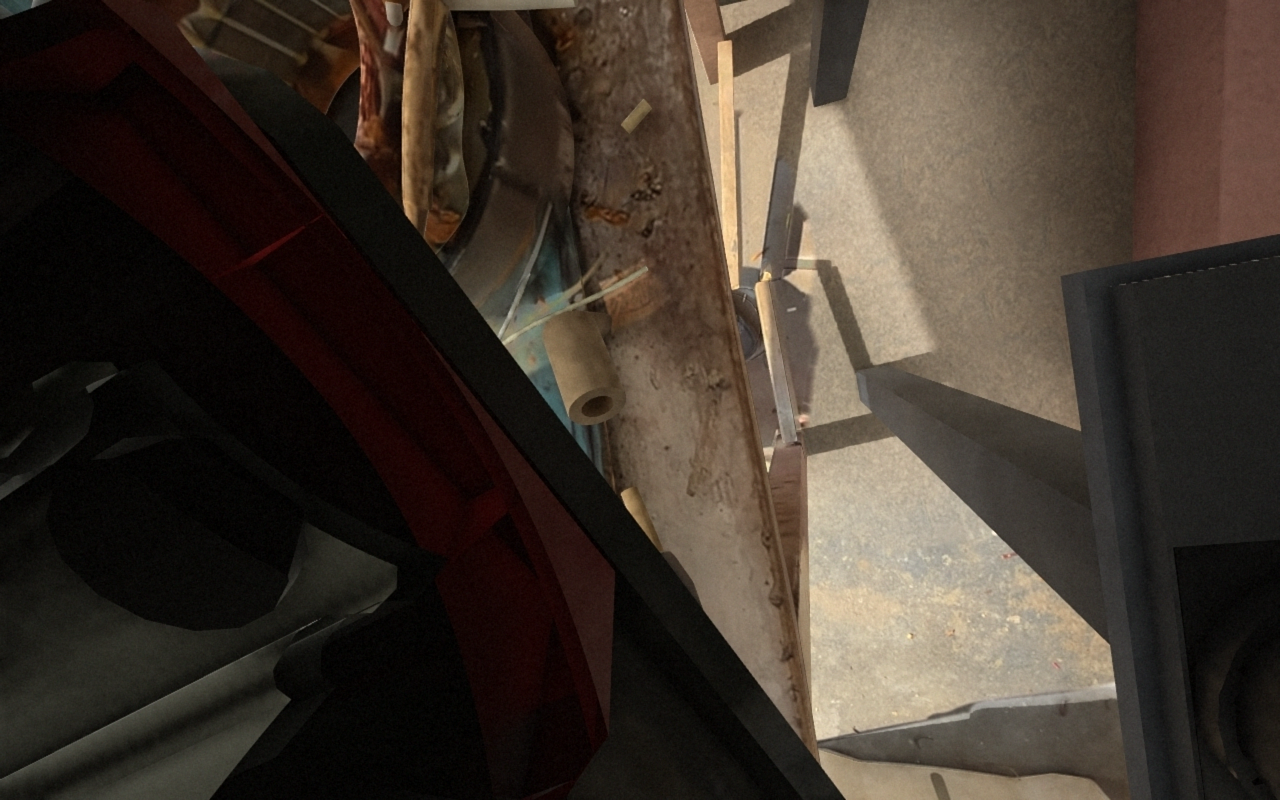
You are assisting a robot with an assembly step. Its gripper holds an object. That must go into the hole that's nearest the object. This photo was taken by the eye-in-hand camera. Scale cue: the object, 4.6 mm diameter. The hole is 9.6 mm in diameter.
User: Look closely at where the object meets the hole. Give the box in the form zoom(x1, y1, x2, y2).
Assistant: zoom(450, 370, 700, 620)
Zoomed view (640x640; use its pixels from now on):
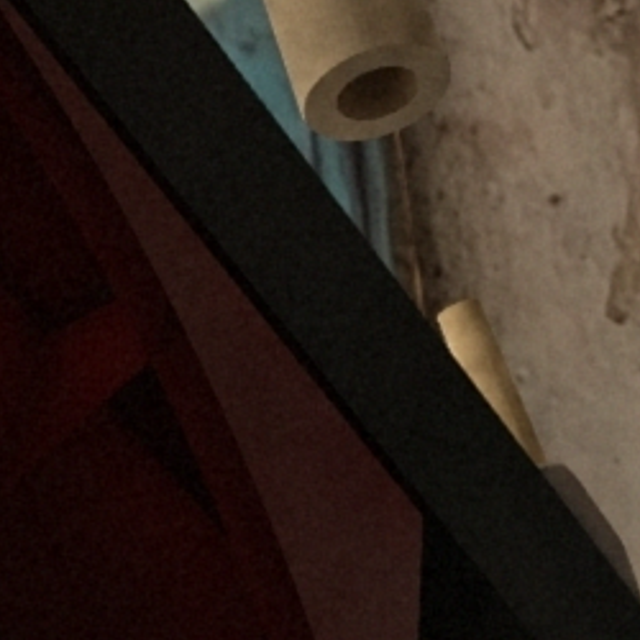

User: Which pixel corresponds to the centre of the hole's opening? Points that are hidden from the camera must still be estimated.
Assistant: (378, 93)

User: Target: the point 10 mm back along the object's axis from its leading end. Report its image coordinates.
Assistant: (497, 402)

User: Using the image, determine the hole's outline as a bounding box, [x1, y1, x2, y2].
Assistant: [336, 66, 419, 120]

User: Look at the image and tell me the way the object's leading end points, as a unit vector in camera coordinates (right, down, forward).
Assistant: [-0.37, -0.82, 0.43]

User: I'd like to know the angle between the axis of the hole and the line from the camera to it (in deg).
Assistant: 56

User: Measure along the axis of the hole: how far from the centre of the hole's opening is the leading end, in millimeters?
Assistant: 27.5 mm

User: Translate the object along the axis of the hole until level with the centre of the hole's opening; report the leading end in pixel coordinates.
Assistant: (378, 93)

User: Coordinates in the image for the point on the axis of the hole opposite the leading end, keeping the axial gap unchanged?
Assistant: (459, 309)

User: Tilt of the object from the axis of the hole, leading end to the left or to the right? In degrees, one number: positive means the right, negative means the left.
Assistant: -2

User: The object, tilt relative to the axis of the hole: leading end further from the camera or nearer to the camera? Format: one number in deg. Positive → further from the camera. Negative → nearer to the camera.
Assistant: -7

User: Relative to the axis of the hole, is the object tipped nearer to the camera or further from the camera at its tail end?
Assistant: Further
